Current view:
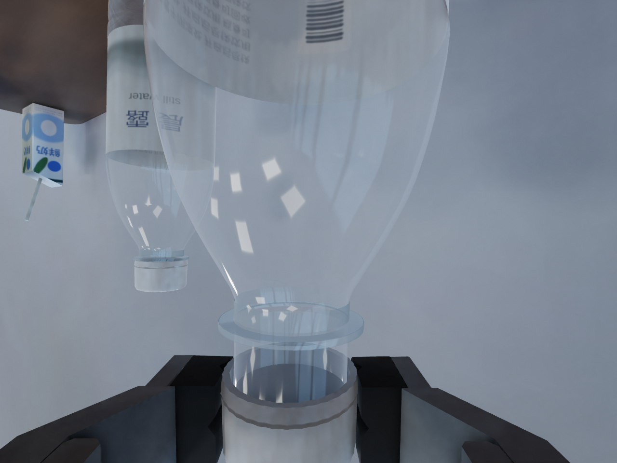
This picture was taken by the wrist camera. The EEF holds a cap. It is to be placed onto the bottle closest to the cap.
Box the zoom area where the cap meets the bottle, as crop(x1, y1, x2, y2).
crop(160, 180, 430, 450)
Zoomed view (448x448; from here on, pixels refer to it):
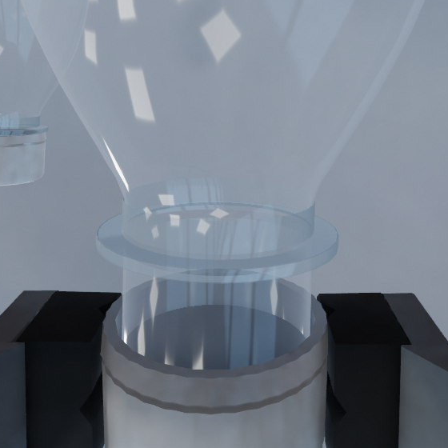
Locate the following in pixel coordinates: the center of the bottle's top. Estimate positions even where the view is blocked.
(218, 241)
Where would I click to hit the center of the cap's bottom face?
(216, 312)
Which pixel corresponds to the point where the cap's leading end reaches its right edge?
(326, 310)
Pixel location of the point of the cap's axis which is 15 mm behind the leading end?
(215, 415)
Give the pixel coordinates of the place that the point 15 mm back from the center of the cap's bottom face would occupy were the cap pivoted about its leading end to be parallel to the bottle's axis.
(213, 418)
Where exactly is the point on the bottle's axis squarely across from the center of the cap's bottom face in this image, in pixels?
(217, 311)
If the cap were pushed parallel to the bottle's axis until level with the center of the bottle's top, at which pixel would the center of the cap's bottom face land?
(217, 242)
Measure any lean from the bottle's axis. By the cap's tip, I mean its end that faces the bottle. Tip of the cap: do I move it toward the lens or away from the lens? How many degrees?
Away from the lens, 2°
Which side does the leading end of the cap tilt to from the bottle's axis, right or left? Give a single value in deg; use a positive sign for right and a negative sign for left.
-1
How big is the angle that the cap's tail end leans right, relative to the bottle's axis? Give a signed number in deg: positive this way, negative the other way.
1
